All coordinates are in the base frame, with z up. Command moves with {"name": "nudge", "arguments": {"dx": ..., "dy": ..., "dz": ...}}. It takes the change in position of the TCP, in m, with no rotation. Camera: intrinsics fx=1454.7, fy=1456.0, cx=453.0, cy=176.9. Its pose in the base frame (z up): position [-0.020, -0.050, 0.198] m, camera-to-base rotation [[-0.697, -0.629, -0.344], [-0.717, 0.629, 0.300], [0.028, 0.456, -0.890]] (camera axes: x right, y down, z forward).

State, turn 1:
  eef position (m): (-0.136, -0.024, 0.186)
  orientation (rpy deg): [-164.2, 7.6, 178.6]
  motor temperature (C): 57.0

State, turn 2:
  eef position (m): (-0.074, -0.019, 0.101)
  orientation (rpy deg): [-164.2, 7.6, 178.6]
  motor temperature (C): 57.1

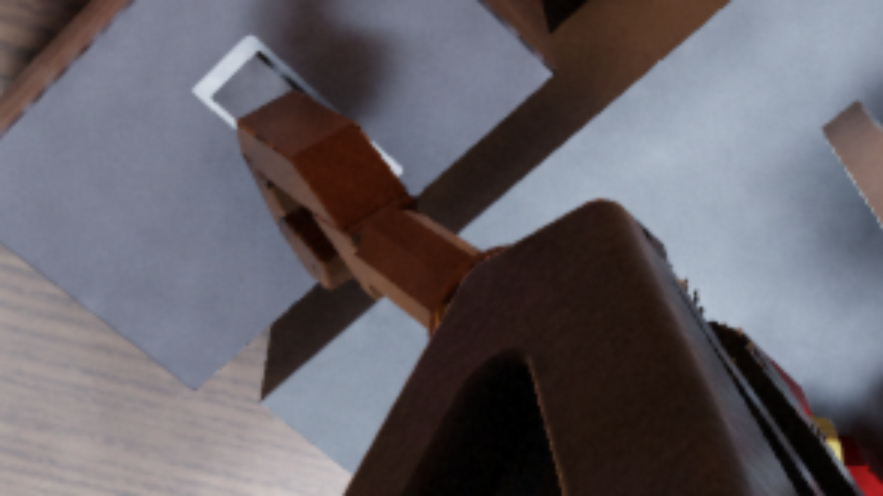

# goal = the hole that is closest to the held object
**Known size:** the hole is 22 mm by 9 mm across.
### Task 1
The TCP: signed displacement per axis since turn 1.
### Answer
(0.062, 0.005, -0.085)
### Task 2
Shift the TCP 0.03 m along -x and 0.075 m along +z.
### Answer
{"name": "nudge", "arguments": {"dx": -0.030, "dy": 0.000, "dz": 0.075}}
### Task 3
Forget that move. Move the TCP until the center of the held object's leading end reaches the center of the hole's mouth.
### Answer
{"name": "nudge", "arguments": {"dx": 0.000, "dy": -0.001, "dz": -0.010}}
